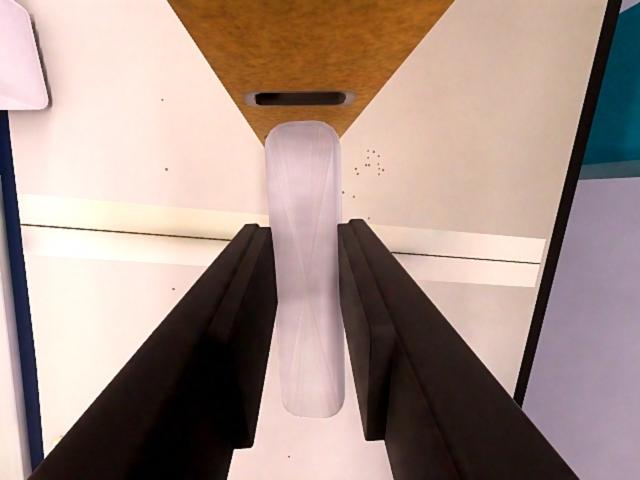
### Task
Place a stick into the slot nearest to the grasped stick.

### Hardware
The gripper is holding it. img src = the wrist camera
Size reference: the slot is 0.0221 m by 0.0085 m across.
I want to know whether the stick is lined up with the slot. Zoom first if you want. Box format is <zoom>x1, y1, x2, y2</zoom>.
<zoom>180, 0, 570, 390</zoom>
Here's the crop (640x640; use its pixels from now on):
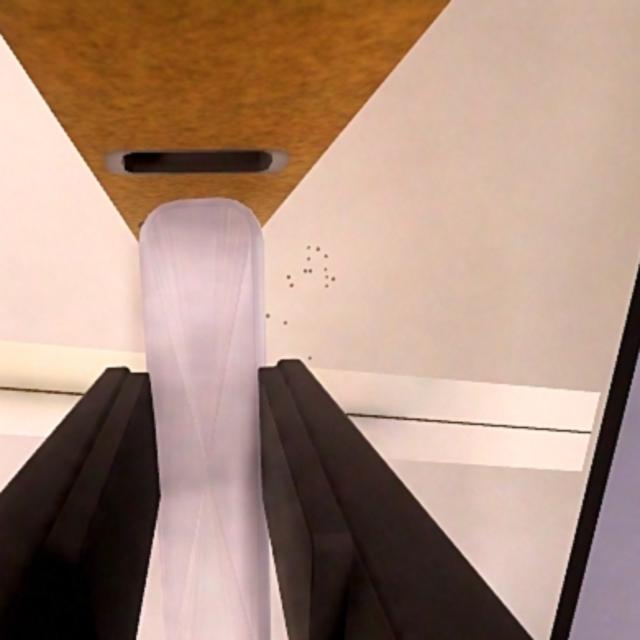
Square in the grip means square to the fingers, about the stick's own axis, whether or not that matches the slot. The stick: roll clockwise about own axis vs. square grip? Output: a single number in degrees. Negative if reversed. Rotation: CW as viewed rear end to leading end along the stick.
-7
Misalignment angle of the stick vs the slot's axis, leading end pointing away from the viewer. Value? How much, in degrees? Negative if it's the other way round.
0
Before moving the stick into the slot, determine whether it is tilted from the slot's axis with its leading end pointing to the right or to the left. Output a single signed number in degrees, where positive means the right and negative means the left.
0
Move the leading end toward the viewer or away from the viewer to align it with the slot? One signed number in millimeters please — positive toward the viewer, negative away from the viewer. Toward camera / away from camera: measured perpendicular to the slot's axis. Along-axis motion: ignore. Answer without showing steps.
5.1
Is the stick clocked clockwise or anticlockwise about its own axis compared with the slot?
anticlockwise
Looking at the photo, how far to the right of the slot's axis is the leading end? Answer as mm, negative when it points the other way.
-0.1
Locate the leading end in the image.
(199, 199)
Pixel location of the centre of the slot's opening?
(198, 162)
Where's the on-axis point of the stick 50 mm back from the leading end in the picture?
(211, 494)
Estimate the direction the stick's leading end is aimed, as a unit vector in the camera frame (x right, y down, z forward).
[-0.03, -0.98, -0.17]
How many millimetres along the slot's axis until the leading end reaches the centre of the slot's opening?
3.8 mm
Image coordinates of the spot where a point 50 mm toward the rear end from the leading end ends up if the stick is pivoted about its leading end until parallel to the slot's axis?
(213, 493)
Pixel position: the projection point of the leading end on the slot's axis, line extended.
(199, 190)
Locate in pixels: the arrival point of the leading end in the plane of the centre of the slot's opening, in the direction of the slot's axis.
(198, 174)
